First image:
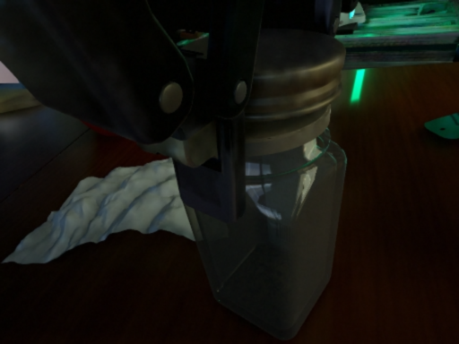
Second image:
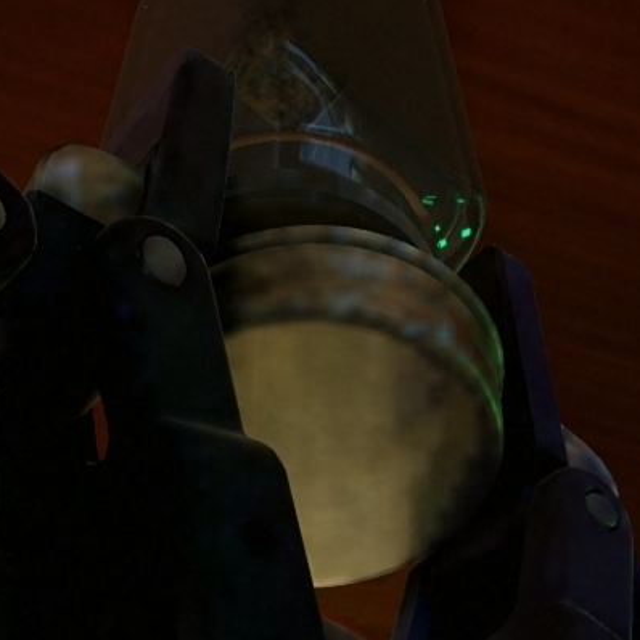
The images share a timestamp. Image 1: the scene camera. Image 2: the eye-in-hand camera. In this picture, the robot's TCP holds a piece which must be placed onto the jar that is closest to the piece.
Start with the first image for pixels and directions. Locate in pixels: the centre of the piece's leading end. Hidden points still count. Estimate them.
(258, 86)
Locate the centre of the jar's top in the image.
(256, 107)
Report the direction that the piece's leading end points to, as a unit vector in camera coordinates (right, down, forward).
[0.06, 0.78, 0.62]
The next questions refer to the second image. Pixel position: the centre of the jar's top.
(276, 348)
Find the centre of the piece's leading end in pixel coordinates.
(309, 385)
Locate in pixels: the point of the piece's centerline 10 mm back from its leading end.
(310, 451)
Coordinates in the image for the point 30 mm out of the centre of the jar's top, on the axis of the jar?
(285, 542)
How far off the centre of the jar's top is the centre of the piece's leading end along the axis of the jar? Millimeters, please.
4.9 mm
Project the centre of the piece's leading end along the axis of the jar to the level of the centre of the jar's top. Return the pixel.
(307, 358)
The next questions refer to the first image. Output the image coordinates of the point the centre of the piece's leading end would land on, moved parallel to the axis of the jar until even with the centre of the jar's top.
(260, 102)
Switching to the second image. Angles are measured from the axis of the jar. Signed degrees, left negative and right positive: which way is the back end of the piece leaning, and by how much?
-3°
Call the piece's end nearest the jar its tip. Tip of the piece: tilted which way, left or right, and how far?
3° to the right
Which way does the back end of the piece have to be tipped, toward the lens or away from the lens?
Toward the lens
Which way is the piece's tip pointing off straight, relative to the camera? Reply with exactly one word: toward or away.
toward
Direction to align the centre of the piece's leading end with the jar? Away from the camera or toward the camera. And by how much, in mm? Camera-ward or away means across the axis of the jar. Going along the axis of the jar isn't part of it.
Toward, 1.8 mm
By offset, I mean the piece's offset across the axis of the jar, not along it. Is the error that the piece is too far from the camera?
Yes
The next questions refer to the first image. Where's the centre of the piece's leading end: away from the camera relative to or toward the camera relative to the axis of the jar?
Away
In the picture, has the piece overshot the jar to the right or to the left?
It has overshot to the right.
